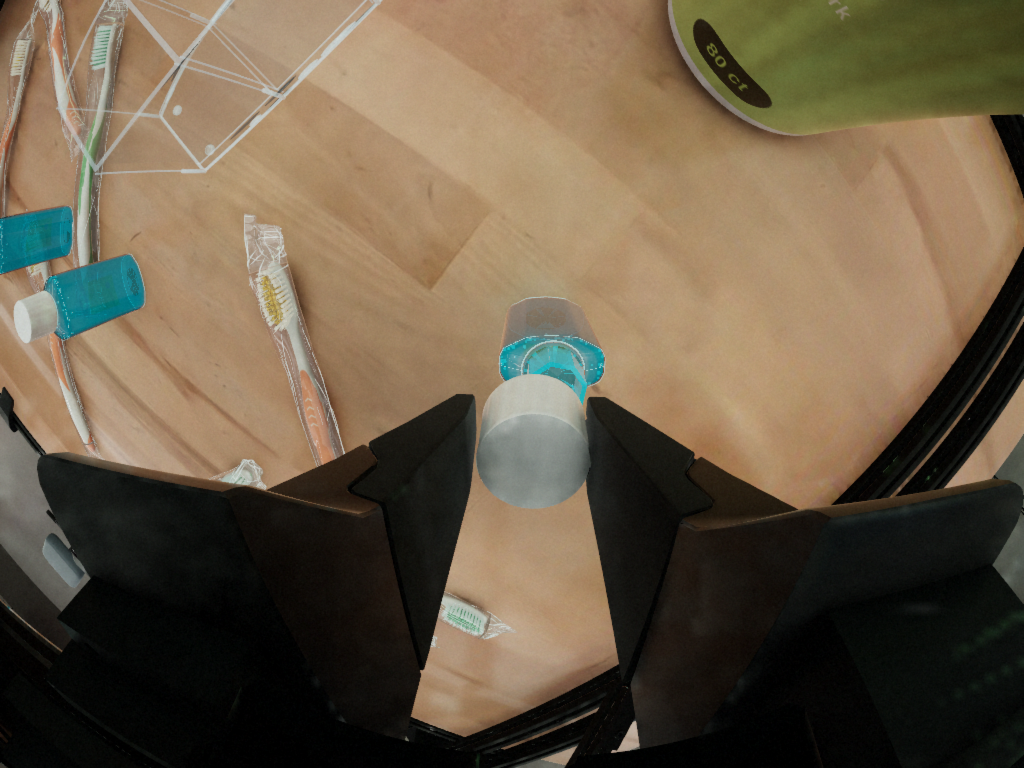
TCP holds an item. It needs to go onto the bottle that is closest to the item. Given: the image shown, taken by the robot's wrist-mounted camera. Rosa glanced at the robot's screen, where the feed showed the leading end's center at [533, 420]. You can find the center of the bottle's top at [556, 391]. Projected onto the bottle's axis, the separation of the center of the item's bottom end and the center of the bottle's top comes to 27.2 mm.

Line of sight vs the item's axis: 27 deg
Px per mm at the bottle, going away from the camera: 3.2

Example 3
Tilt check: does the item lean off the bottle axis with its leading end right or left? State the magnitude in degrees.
0 deg
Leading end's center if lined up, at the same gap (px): [562, 438]
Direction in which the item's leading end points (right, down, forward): [0.04, -0.38, 0.92]
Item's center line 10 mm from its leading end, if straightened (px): [533, 443]

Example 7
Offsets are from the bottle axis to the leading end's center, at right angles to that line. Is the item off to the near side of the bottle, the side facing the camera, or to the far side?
near

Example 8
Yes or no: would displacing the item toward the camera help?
No
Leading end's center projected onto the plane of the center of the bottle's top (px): [532, 376]
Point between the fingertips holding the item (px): [534, 423]

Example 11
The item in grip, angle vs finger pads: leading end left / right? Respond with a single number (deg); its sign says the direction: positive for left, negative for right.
1
